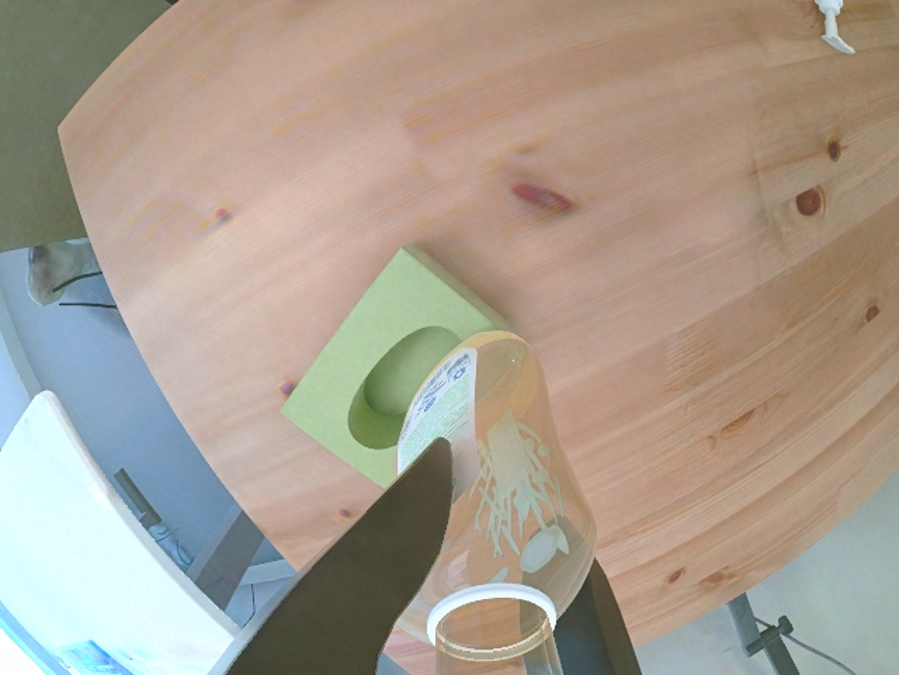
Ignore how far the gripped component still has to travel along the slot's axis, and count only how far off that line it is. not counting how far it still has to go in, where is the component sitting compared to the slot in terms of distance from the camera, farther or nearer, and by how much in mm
nearer, 7.0 mm

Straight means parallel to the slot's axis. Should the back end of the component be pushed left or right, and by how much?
Left, 2°

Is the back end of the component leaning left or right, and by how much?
Right, 2°

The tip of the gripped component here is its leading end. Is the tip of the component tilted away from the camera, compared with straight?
Yes

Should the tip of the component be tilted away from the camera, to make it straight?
No

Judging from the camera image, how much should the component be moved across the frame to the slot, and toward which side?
28.3 mm toward the left
